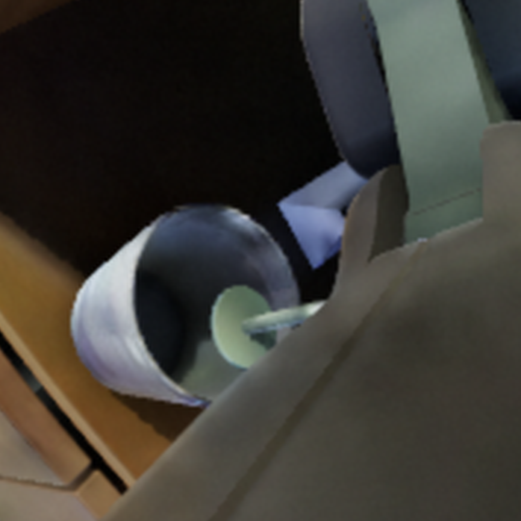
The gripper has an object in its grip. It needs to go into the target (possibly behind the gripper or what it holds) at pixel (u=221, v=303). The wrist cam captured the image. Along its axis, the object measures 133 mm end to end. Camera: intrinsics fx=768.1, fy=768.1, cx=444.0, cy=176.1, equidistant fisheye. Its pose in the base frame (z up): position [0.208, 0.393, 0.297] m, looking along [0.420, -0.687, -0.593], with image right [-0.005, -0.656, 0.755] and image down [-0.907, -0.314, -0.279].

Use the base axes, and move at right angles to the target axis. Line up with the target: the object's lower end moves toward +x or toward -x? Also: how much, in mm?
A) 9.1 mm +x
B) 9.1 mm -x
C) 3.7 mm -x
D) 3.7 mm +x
A
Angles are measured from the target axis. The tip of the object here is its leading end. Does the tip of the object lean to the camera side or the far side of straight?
It leans to the camera side, by 6°.
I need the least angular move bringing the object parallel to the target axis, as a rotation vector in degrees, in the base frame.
[-6, -2, 0]
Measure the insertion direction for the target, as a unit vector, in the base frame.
[0.00, 0.00, -1.00]
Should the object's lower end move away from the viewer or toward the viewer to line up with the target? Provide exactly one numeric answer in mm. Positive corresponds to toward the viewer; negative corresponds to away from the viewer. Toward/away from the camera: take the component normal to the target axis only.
-1.6
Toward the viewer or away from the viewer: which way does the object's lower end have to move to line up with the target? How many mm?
away, 1.6 mm
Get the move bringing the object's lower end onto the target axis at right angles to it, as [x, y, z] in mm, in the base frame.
[9.1, 2.3, 0.0]
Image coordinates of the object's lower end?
[242, 327]
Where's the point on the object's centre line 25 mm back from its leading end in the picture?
[299, 315]
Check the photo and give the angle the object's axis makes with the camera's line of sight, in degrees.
42°
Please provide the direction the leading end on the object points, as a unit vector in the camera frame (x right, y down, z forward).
[-0.82, 0.27, 0.50]
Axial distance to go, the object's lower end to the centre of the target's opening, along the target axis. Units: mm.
9.8 mm
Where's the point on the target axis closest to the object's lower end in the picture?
[238, 298]
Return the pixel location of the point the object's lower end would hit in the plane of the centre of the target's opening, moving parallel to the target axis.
[225, 331]
